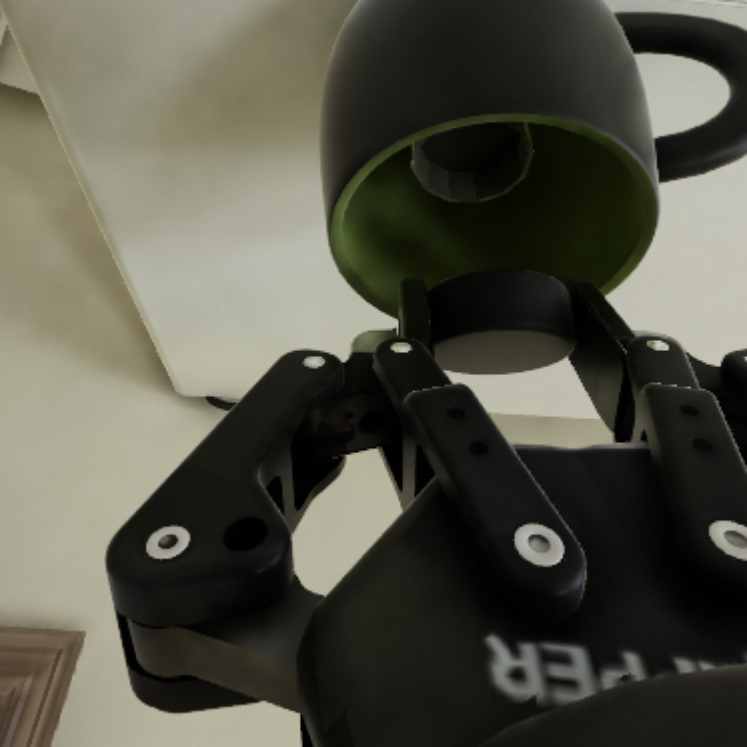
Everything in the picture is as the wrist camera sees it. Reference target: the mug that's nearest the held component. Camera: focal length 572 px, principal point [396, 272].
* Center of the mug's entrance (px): [488, 246]
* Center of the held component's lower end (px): [493, 299]
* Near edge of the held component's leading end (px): [489, 267]
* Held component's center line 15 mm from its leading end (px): [497, 347]
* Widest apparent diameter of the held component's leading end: 148 px
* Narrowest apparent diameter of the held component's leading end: 58 px
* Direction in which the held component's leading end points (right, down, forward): [0.00, -0.90, 0.44]
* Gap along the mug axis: 6 mm
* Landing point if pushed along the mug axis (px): [491, 284]
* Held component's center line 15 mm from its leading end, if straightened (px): [497, 342]
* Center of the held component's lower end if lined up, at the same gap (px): [490, 262]

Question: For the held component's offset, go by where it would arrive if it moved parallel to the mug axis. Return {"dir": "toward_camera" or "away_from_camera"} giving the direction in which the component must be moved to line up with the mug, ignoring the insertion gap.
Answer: {"dir": "toward_camera"}

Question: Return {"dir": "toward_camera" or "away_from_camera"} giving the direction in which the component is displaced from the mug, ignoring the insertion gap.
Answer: {"dir": "away_from_camera"}

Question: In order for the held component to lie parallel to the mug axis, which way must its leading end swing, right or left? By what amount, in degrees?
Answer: Left, 1.2°

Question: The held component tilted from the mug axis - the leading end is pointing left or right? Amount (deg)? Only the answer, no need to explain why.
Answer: Right, 1.2°

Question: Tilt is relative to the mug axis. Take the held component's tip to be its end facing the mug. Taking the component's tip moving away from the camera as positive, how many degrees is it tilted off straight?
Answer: -12.8°

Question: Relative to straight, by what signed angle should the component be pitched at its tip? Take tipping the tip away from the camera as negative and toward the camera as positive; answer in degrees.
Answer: -12.8°
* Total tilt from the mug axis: 12.9°
